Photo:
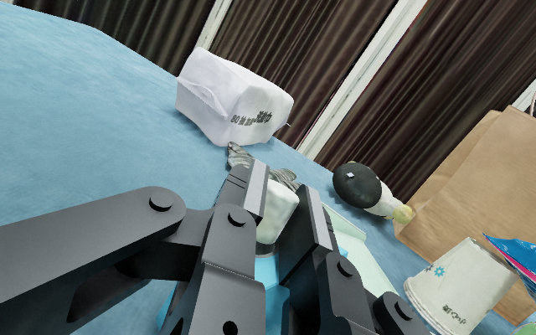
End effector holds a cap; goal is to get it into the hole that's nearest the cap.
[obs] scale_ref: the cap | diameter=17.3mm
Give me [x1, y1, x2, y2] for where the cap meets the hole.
[210, 160, 330, 280]
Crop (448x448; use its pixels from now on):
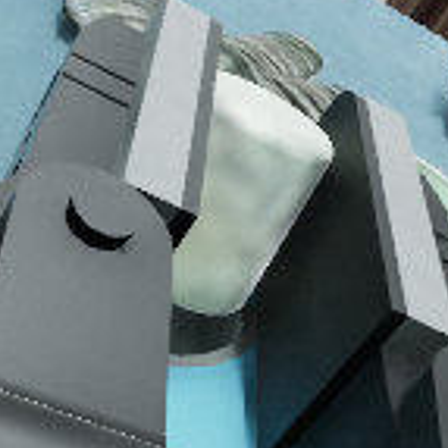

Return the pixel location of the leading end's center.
[174, 268]

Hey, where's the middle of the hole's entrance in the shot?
[165, 308]

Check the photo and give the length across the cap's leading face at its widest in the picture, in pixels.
154 px

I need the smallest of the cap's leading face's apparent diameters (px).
65 px

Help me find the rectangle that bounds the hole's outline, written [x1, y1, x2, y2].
[87, 268, 242, 355]

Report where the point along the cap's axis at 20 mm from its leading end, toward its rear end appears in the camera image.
[261, 121]

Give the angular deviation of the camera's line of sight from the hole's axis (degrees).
60°

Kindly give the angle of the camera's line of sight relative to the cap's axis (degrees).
66°

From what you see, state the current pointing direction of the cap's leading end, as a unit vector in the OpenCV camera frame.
[-0.48, 0.85, 0.19]

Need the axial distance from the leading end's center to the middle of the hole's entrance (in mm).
5.5 mm

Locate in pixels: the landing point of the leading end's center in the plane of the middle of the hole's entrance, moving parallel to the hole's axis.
[165, 311]

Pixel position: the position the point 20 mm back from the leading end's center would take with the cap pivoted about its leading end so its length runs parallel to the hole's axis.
[207, 103]

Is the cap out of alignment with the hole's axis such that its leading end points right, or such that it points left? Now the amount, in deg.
left, 18°

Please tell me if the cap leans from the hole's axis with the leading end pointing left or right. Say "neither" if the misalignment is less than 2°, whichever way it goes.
left

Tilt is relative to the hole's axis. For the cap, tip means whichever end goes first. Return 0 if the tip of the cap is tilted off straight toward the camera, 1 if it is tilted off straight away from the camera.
0

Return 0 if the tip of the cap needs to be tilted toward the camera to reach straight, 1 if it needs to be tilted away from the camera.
1
